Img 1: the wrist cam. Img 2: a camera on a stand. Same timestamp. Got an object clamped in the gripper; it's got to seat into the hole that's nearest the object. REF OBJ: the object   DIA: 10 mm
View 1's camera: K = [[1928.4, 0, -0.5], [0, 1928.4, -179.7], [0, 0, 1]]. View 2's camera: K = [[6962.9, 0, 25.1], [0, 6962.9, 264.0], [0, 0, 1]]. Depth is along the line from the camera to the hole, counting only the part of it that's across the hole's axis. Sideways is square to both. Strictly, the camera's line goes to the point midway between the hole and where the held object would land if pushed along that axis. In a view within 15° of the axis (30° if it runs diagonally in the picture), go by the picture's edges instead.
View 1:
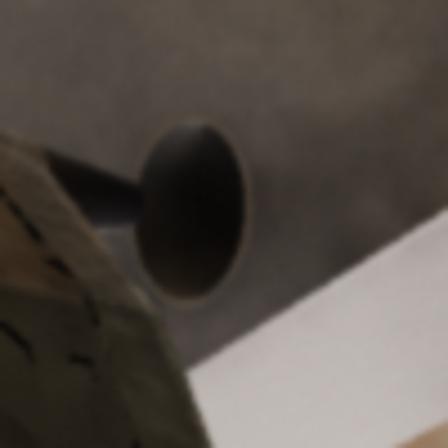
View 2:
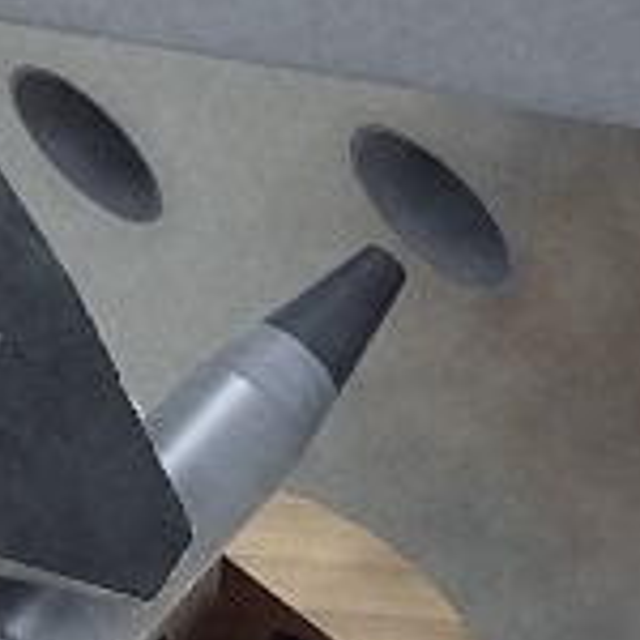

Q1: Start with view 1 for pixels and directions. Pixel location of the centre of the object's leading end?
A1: (130,205)

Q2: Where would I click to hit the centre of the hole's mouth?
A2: (187,209)

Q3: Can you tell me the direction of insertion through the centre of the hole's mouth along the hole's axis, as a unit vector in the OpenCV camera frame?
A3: [0.82, 0.19, 0.53]

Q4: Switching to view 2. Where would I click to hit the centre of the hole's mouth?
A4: (433,209)

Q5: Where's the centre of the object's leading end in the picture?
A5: (386,263)

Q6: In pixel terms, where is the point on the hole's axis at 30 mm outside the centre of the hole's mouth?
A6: (137,502)

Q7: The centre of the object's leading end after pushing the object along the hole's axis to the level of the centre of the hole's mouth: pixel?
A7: (438,212)

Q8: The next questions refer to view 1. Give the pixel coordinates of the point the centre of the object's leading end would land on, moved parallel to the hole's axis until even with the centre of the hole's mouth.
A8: (183,210)

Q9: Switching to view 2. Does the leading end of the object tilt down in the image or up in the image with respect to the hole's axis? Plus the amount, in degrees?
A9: 2.5° up

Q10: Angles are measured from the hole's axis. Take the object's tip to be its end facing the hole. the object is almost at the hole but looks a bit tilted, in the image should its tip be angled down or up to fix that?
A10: its tip should be angled down.

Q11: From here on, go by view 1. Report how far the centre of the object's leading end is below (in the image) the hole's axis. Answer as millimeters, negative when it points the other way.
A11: 0
